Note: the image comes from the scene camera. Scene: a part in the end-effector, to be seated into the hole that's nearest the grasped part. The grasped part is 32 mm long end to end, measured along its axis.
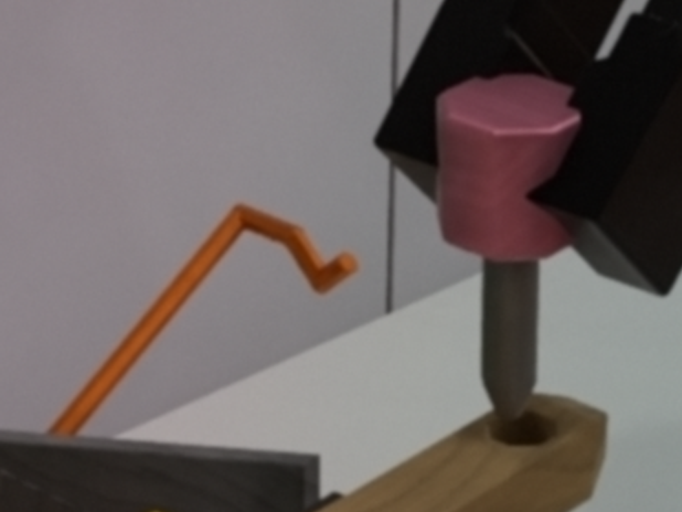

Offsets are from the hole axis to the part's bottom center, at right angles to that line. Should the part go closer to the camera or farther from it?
Farther
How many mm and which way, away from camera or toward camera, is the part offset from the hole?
2 mm toward the camera.
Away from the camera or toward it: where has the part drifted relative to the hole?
Toward it
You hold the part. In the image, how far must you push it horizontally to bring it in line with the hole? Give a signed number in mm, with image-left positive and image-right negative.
-1 mm
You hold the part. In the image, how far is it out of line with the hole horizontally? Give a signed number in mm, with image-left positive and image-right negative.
+1 mm
